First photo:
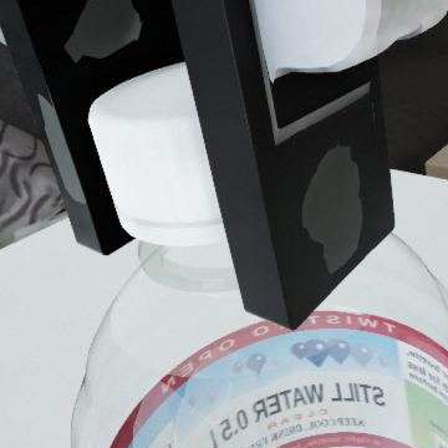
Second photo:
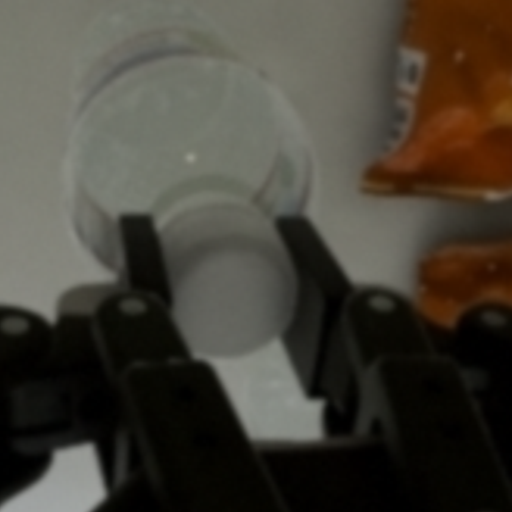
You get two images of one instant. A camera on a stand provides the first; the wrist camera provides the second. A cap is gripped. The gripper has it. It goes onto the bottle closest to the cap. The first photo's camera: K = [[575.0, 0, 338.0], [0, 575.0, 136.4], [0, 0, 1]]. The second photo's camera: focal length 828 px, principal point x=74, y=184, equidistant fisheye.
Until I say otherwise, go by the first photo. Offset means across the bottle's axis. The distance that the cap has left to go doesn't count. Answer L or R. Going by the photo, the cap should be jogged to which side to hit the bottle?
R

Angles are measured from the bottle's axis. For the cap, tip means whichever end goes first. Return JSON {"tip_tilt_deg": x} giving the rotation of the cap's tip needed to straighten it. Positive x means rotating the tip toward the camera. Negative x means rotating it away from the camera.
{"tip_tilt_deg": 2}

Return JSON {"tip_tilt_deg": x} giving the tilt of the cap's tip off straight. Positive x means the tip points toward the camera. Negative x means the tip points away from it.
{"tip_tilt_deg": -2}

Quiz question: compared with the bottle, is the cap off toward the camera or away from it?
Toward it

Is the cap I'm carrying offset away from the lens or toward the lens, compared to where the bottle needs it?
It's offset toward the lens.
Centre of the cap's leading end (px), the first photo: x=229, y=185
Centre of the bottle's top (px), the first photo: x=245, y=218
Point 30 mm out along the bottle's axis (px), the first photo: x=197, y=1
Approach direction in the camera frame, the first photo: [0.14, 0.93, 0.35]
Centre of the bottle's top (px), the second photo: x=209, y=244
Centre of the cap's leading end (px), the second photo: x=215, y=265
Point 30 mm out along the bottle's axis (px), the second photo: x=231, y=313
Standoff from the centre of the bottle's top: 6.2 mm
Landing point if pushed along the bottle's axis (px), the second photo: x=211, y=253
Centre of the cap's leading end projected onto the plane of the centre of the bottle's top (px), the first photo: x=239, y=225
